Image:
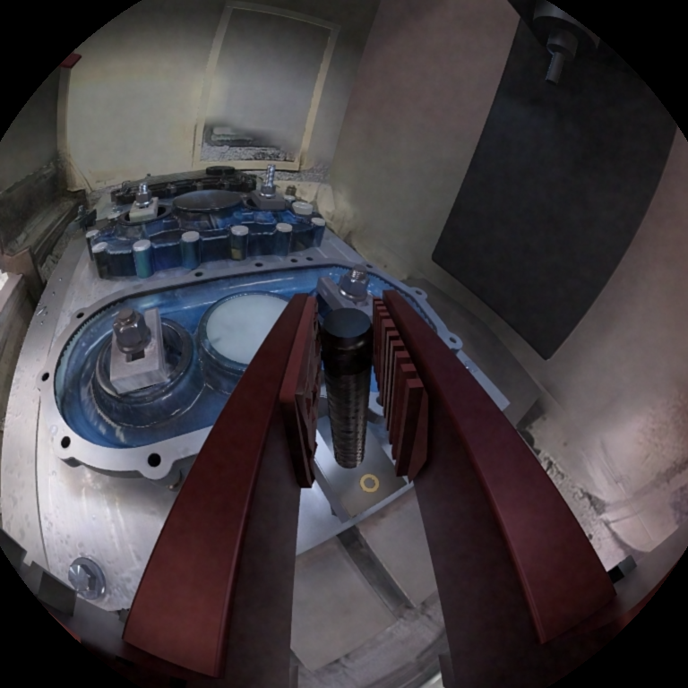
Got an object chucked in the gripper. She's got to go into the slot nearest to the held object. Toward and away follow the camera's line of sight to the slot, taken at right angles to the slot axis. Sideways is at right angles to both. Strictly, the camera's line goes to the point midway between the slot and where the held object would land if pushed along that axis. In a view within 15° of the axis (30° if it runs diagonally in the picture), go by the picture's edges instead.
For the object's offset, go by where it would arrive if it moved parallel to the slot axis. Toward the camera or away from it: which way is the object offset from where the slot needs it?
Toward
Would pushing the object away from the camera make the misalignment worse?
No
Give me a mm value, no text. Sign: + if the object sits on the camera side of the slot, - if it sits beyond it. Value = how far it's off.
18
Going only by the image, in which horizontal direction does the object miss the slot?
Rightward
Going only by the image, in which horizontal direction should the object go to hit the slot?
Leftward
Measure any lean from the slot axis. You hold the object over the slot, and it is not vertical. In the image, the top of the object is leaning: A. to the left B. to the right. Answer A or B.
A
